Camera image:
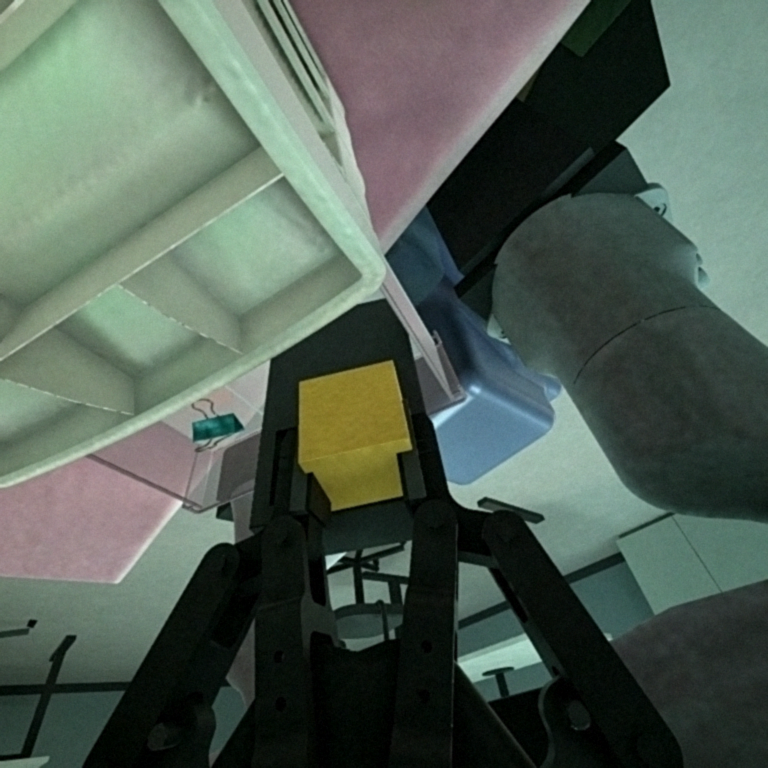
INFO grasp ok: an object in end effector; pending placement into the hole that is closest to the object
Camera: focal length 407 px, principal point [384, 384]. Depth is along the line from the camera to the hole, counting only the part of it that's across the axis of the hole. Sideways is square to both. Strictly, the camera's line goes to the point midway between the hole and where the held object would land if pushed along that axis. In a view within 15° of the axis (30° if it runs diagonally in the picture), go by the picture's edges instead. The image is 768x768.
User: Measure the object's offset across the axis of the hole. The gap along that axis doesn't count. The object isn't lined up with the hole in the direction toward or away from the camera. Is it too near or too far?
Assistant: Too near
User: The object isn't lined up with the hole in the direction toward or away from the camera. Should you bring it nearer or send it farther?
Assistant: Farther
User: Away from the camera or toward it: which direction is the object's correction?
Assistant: Away from the camera.
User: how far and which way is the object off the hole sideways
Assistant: 19.7 mm right
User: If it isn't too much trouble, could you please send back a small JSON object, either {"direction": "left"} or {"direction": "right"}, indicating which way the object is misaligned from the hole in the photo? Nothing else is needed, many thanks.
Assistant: {"direction": "right"}
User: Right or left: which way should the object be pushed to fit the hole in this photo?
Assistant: It should be pushed to the left.
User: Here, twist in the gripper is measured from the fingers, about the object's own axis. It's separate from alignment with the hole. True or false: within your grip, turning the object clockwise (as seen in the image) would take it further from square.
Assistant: False
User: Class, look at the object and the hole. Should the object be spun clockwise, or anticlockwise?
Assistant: clockwise
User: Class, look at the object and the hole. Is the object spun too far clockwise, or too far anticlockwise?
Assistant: anticlockwise
